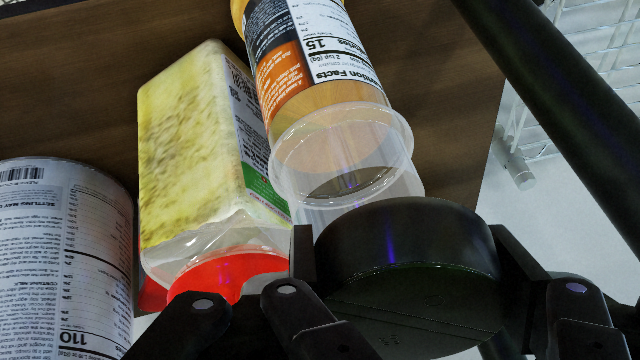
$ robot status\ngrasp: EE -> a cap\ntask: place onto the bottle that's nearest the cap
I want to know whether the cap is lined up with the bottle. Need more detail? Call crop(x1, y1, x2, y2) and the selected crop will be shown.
crop(200, 0, 550, 350)
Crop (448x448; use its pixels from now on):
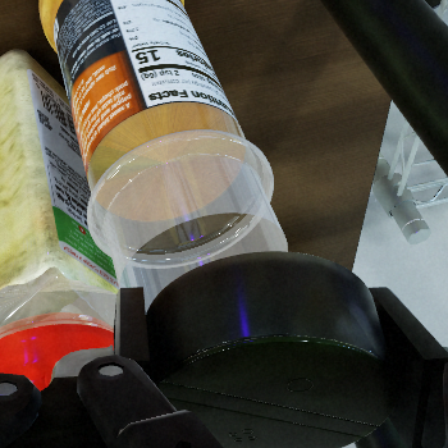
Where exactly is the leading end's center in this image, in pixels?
(257, 325)
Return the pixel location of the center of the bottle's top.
(185, 213)
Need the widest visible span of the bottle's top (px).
185 px
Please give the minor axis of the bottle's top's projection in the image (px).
116 px
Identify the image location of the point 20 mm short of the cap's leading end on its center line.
(268, 400)
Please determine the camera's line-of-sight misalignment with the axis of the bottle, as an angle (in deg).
51.0°
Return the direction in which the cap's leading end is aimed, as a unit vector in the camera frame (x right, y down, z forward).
[-0.02, -0.73, 0.68]
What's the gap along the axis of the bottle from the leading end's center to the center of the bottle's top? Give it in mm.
42.0 mm
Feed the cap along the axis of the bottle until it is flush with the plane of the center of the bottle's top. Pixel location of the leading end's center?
(208, 199)
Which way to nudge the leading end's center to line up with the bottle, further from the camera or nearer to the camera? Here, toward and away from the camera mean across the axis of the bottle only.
Further
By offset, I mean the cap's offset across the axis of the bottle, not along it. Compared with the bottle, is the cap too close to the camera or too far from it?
Too close
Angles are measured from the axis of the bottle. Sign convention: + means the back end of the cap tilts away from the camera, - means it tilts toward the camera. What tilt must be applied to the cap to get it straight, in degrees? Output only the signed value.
+6.7
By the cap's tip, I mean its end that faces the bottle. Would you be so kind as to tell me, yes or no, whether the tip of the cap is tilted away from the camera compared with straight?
Yes
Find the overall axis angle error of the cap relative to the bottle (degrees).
12.8°
